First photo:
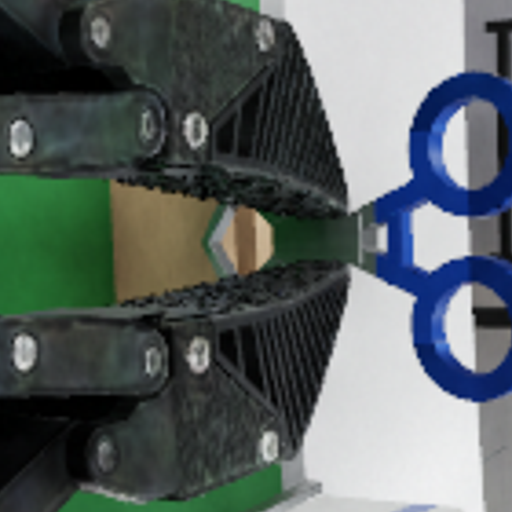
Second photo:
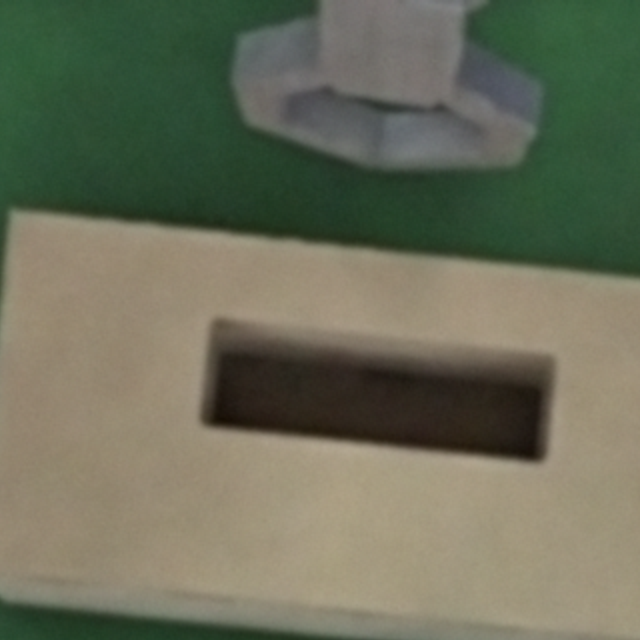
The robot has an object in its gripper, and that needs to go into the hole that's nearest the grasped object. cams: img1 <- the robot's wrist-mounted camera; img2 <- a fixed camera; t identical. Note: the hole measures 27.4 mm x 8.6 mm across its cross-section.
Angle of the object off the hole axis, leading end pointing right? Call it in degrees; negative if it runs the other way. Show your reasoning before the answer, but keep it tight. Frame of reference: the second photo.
Leading end at (382, 145)
30 mm back along its center line: (393, 22)
If it were straight, that would be at (386, 69)
The difference has a component of 7.5 px right
At about 14.24 px/mm, that's 7.5 / 14.24 = 0.5 mm
Its back end leans asin(0.5 / 30) = 1° that way, so its leading end points left
=> -1
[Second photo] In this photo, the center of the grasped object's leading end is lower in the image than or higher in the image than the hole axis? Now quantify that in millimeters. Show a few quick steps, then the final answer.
Leading end at (382, 145), hole at (378, 390)
Gap along the axis ≈ 2.7 mm
Pushed straight in, it lands at (381, 151)
Its miss has a component of 239.0 px toward the top of the picture
Scale that way ≈ 12.72 px/mm
Offset = 239.0 / 12.72 = 18.8 mm
=> 18.8 mm higher
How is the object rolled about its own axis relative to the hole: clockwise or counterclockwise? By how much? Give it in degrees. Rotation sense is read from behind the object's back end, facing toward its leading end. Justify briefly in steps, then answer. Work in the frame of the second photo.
Across its leading end, its midline runs from (345, 139) to (419, 151)
Matched to the hole, that would run from (344, 140) to (419, 149)
So it's rolled about 3° clockwise
=> 3° clockwise
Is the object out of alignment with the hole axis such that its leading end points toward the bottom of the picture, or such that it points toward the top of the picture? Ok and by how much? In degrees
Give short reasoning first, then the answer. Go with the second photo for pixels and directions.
Leading end at (382, 145)
30 mm back along its center line: (393, 22)
If it were straight, that would be at (386, 69)
The difference has a component of 47.1 px toward the top of the picture
At about 14.13 px/mm, that's 47.1 / 14.13 = 3.3 mm
Its back end leans asin(3.3 / 30) = 6° that way, so its leading end points toward the bottom of the picture
=> 6° down
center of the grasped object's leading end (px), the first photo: (207, 242)
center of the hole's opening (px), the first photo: (245, 230)
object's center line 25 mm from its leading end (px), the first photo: (292, 240)
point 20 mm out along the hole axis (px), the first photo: (315, 228)
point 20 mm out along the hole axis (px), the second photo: (381, 358)
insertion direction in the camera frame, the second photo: [-0.06, 0.04, 1.00]
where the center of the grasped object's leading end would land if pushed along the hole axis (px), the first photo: (197, 242)
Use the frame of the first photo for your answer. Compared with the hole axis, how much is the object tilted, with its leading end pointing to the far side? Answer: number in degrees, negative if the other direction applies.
+6
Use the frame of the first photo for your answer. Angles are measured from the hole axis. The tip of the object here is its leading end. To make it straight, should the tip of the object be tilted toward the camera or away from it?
The tip should be tilted 6° toward the camera.
